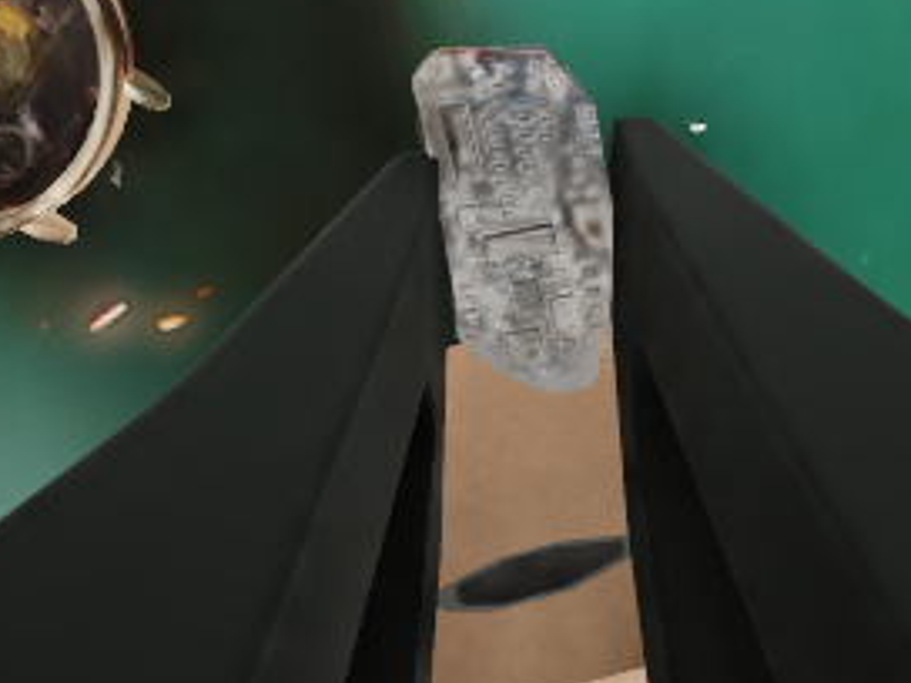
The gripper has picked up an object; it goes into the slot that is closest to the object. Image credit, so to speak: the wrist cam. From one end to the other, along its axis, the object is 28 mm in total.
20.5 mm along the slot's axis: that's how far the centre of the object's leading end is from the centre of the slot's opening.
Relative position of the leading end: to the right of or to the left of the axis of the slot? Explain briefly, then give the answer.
Leading end at (565, 389), slot at (540, 572)
Gap along the axis ≈ 20.5 mm
Pushed straight in, it lands at (638, 584)
Its miss has a component of 87.0 px right
Scale that way ≈ 12.61 px/mm
Offset = 87.0 / 12.61 = 6.9 mm
=> right

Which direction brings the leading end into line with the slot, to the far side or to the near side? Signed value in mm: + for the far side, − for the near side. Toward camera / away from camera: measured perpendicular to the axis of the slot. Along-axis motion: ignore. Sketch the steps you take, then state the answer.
Leading end at (565, 389), slot at (540, 572)
Gap along the axis ≈ 20.5 mm
Pushed straight in, it lands at (638, 584)
Its miss has a component of 58.0 px to the near side
Scale that way ≈ 10.28 px/mm
Offset = 58.0 / 10.28 = 5.6 mm
=> 5.6

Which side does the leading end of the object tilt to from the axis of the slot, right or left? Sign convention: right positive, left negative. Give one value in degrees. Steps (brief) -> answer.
Leading end at (565, 389)
20 mm back along its center line: (511, 153)
If it were straight, that would be at (480, 161)
The difference has a component of 31.1 px right
At about 14.99 px/mm, that's 31.1 / 14.99 = 2.1 mm
Its rear end leans asin(2.1 / 20) = 6° that way, so its leading end points left
=> -6

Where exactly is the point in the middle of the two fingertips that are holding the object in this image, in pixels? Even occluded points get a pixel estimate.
(526, 211)

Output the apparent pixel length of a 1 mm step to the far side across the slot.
9.8

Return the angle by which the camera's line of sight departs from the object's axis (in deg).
49 degrees

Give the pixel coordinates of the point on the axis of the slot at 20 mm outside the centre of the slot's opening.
(464, 388)

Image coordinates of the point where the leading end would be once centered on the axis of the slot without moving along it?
(462, 383)

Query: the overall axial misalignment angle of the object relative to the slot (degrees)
6 degrees
